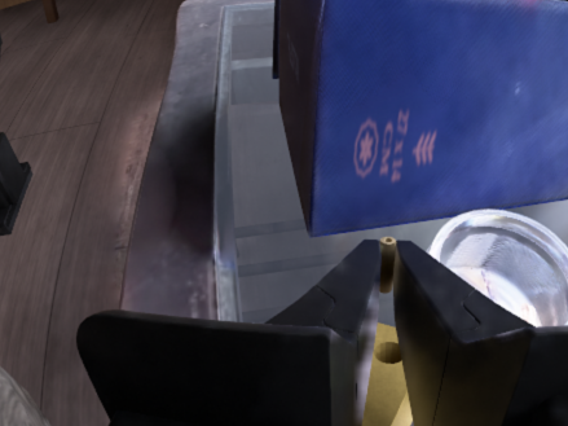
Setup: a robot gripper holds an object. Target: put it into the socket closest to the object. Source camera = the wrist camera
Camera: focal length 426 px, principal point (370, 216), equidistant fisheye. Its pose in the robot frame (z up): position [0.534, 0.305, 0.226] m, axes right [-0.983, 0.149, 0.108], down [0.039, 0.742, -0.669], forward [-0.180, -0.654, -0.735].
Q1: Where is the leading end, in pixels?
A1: (384, 289)
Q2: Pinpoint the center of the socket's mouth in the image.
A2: (389, 352)
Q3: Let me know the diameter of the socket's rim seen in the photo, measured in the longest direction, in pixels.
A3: 32 px
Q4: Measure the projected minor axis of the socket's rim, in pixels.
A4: 22 px
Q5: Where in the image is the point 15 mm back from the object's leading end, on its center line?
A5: (388, 242)
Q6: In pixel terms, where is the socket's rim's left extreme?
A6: (373, 351)
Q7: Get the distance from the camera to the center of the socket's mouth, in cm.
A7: 12.3 cm
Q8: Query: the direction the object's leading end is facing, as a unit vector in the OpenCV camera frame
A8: [-0.04, 0.89, 0.46]
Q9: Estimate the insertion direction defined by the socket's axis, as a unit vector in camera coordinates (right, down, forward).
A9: [-0.02, 0.90, 0.45]
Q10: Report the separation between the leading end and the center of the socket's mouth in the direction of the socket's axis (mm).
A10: 18 mm
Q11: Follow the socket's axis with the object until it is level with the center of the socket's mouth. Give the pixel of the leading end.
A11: (382, 338)
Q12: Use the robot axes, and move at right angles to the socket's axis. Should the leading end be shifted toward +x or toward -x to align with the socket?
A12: -x
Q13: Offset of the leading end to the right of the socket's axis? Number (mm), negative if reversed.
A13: -3
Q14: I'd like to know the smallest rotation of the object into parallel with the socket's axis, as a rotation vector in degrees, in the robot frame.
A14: [1, 1, 0]
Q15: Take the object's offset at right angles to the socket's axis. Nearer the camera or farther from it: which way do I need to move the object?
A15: Nearer the camera.
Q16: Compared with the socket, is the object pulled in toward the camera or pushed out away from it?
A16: Pushed out
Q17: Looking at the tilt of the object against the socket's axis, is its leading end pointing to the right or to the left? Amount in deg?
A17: left, 1°
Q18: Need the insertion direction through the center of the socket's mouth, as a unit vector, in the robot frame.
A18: [-0.02, 0.37, -0.93]
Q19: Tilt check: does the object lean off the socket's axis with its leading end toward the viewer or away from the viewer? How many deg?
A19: away, 1°
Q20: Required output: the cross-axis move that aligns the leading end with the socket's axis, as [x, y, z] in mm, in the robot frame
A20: [-1.0, 5.7, 2.3]
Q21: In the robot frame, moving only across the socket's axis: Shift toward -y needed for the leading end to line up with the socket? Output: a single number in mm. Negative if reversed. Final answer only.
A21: -6
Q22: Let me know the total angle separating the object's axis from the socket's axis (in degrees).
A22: 1°
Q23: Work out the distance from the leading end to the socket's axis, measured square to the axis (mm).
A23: 6 mm
